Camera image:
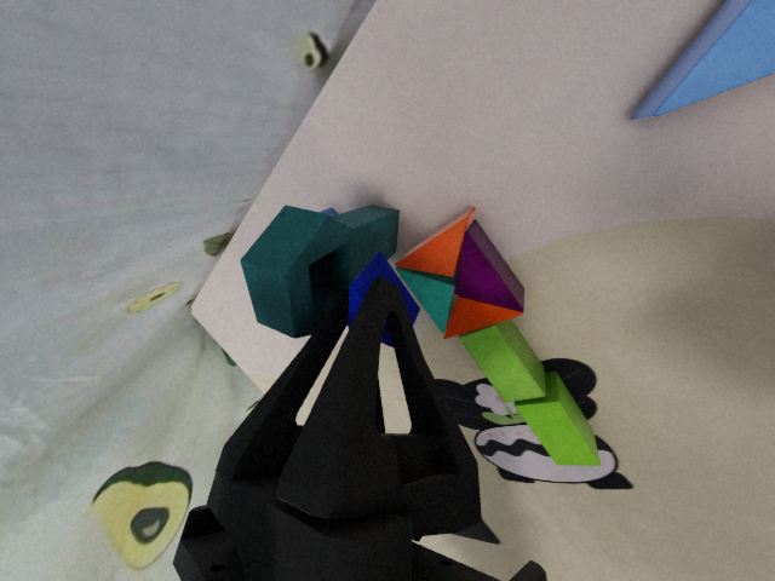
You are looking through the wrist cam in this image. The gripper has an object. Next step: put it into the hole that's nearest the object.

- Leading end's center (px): (363, 289)
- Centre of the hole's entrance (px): (331, 280)
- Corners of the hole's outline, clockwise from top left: (307, 265), (348, 241), (349, 290), (314, 320)
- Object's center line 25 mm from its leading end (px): (413, 309)
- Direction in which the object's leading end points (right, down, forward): [-0.91, -0.35, 0.21]
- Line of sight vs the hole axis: 58°
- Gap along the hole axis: 15.9 mm
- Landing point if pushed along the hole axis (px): (334, 280)
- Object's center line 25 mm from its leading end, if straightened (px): (413, 305)

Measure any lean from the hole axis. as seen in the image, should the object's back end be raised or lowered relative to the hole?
it should be raised.

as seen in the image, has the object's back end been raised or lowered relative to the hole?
it's been lowered.

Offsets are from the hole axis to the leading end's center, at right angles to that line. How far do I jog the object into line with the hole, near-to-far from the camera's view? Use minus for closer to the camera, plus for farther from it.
-2.3 mm

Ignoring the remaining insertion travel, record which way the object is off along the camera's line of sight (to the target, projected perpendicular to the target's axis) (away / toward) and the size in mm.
Away, 2.3 mm

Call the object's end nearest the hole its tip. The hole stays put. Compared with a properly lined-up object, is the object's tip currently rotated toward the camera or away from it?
The tip is rotated 8° toward the camera.

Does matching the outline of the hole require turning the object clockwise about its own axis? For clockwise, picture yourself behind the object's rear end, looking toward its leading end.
Yes
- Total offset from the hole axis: 2.3 mm
